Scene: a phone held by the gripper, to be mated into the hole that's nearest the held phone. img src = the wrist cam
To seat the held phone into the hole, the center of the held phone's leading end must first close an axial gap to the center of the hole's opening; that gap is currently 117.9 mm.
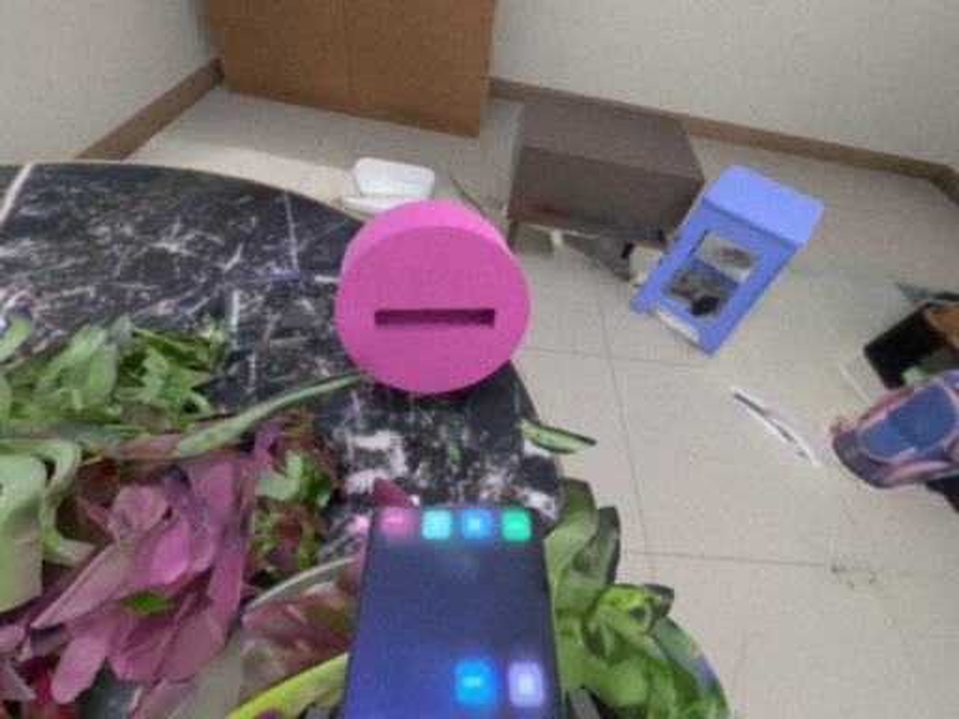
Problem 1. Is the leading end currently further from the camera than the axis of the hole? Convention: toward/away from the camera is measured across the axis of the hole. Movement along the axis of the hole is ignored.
yes
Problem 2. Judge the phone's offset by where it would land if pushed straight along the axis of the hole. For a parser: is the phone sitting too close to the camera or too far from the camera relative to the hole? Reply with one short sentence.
It is too far from the camera.
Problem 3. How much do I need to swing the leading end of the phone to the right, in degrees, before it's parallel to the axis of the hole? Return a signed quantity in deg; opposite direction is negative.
-10
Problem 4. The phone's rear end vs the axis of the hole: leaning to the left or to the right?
left
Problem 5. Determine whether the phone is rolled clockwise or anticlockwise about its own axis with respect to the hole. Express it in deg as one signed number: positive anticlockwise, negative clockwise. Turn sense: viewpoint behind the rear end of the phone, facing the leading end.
3
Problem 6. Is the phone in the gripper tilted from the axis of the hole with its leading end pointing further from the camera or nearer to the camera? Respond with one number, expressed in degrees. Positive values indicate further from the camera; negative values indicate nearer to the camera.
-8
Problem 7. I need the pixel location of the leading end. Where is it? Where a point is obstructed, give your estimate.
(457, 509)
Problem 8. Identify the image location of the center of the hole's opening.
(436, 320)
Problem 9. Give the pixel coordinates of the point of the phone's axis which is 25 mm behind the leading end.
(455, 576)
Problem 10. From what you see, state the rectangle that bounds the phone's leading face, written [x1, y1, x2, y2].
[374, 503, 538, 515]
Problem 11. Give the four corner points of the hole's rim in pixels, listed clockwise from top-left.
(373, 309), (496, 308), (493, 330), (375, 332)
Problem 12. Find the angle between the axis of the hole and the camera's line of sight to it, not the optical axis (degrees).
32°
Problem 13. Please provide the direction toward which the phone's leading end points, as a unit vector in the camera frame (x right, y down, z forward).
[-0.02, -0.72, 0.69]
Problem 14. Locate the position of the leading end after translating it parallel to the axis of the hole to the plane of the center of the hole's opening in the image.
(431, 343)
